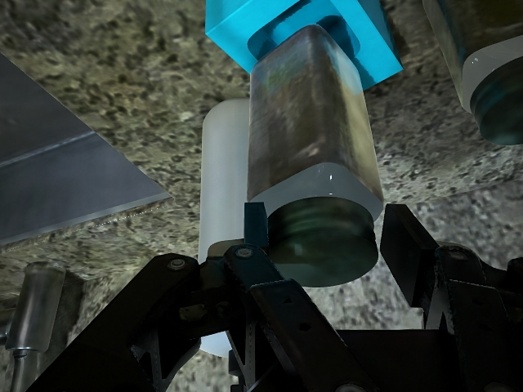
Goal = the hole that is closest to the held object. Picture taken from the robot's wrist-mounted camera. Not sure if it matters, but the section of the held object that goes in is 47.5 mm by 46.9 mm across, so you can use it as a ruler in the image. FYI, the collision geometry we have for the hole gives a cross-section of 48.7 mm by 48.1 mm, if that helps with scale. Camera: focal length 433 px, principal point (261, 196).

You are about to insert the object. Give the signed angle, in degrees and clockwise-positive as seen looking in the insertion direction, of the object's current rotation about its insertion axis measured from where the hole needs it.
-3°
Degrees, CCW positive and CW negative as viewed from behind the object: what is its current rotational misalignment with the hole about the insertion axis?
3°
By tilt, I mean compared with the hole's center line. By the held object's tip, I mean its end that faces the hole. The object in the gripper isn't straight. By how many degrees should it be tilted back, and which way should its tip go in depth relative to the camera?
6°, tip toward the camera
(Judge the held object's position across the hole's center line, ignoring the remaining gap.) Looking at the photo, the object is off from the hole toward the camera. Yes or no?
No
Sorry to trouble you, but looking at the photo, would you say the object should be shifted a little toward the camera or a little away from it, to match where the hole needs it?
toward
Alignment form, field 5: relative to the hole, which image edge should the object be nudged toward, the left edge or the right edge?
Right edge
